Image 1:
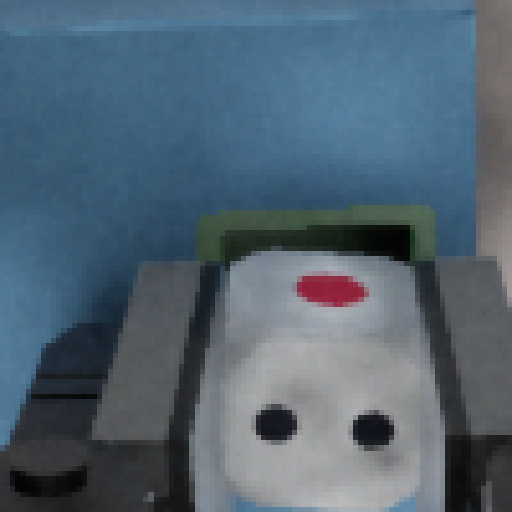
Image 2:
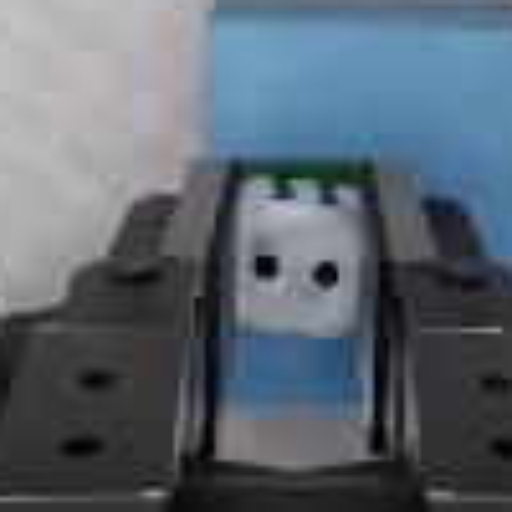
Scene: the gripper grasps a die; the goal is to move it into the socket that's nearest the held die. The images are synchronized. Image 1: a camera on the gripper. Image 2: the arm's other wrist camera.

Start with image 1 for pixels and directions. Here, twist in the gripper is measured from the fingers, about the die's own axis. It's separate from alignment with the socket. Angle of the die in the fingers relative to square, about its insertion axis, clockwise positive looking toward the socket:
+6°
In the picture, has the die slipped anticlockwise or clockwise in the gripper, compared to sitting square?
clockwise
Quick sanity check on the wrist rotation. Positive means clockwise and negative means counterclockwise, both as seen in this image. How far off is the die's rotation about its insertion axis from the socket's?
6°
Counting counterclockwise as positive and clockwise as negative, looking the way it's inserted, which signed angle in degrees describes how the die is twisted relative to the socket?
-6°
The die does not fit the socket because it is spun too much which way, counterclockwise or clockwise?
clockwise
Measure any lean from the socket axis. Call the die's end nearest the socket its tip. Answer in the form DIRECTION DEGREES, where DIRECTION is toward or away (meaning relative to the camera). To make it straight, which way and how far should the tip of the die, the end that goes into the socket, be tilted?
away 6
